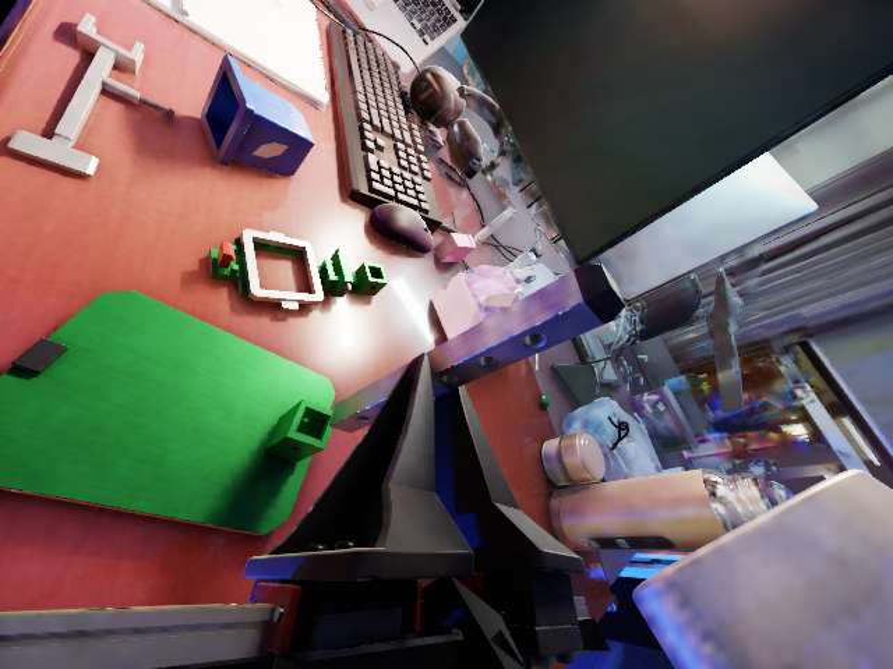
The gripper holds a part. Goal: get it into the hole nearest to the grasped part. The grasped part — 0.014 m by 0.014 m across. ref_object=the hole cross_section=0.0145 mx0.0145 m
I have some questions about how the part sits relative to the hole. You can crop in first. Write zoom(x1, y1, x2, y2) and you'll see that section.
zoom(260, 350, 400, 490)
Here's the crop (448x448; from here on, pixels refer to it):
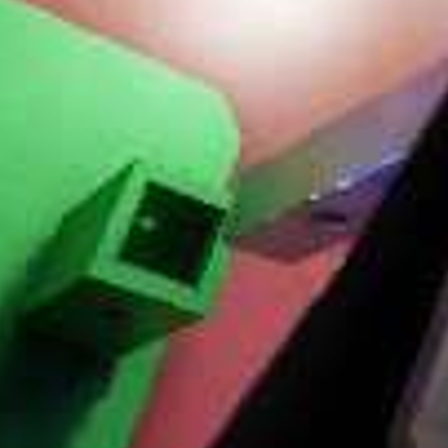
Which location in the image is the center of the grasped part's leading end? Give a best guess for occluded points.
(258, 222)
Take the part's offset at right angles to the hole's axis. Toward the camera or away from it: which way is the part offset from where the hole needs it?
Away
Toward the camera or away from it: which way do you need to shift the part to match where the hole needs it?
Toward
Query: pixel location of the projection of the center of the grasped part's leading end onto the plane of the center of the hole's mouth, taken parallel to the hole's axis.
(217, 245)
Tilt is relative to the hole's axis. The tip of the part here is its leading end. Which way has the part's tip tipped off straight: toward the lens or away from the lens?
Toward the lens, by 4°.
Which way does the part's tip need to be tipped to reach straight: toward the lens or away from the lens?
Away from the lens, by 4°.
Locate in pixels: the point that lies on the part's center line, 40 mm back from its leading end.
(386, 158)
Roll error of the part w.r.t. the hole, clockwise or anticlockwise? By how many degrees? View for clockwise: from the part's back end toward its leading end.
Anticlockwise, 4 degrees
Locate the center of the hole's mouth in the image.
(172, 235)
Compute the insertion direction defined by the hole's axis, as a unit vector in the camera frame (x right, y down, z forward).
[-0.66, 0.43, 0.62]
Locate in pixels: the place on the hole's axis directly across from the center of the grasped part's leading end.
(211, 210)
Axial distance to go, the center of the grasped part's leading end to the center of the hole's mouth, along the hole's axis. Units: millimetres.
18.3 mm
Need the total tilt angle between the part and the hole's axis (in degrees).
4 degrees
